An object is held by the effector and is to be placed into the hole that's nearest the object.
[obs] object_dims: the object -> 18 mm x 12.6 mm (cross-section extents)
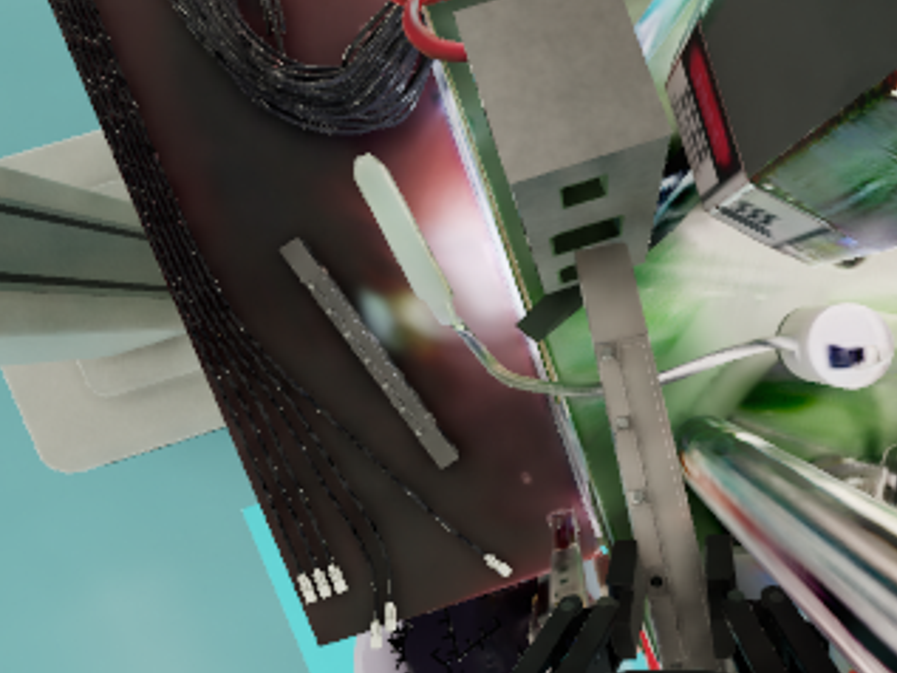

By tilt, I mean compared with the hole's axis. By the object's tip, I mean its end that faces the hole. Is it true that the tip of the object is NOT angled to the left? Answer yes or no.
yes
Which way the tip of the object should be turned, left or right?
It should be turned to the left.
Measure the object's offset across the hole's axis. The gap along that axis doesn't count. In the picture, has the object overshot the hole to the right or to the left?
It has overshot to the right.
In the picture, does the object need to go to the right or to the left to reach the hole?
It needs to go to the left.
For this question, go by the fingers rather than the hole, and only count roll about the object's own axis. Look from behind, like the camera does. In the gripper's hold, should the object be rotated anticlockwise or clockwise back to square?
It should be rotated anticlockwise by 11 degrees.
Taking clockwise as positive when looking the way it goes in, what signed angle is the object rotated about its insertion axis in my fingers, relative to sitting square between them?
11°
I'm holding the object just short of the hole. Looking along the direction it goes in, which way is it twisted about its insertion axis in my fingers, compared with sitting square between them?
Clockwise
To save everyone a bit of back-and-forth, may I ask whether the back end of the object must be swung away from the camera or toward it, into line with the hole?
Away
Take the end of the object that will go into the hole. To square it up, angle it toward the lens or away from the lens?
Toward the lens
